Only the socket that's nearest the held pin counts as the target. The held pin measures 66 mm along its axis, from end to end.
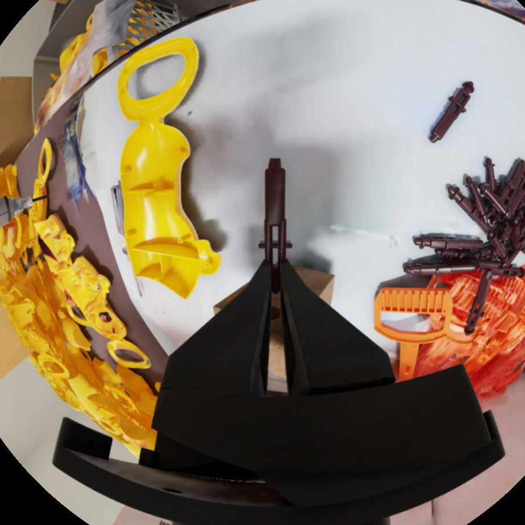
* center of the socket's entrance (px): (270, 312)
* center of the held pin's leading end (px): (275, 292)
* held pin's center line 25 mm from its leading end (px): (275, 247)
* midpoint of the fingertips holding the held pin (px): (275, 267)
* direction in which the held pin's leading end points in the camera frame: [0.00, 0.94, 0.35]
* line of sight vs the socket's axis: 52°
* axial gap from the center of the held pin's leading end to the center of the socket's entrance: 15.1 mm
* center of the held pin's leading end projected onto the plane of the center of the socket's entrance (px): (275, 315)

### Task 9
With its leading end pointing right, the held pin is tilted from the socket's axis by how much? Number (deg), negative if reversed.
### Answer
+1

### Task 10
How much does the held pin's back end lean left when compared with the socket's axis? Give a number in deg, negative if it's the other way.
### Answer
+1
